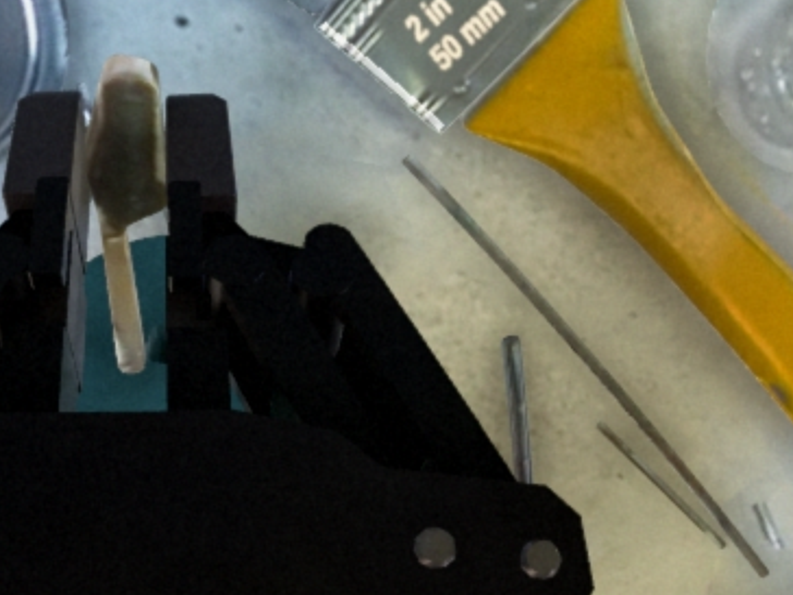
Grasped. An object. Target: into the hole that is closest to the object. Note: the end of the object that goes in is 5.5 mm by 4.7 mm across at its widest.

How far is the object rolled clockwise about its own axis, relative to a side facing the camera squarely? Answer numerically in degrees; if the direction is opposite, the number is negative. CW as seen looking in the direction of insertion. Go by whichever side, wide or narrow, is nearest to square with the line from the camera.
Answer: 6
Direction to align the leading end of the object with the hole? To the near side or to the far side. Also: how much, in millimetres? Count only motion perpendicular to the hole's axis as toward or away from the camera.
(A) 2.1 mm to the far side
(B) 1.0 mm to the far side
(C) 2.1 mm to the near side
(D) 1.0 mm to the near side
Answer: A
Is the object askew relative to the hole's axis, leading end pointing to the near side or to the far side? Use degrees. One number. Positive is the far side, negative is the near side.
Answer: -3
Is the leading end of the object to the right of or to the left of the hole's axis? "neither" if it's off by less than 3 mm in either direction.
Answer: left
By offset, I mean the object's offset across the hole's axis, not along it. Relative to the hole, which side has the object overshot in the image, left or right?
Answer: Left
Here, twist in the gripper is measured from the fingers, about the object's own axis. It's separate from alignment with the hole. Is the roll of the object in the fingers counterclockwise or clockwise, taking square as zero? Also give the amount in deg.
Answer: counterclockwise, 1 degree
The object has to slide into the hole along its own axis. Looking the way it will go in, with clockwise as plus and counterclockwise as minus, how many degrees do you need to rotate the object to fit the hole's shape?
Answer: +19°
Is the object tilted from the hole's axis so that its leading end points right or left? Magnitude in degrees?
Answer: left, 5 degrees
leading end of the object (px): [132, 362]
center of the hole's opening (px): [165, 344]
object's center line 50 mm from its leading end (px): [104, 158]
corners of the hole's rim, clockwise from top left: [153, 323], [190, 330], [178, 366], [140, 359]
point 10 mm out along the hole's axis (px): [158, 314]
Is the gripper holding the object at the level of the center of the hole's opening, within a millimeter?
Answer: yes
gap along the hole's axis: 0.4 mm
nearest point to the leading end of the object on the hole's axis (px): [165, 343]
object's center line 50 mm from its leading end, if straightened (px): [77, 177]
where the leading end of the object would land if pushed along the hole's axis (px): [132, 363]
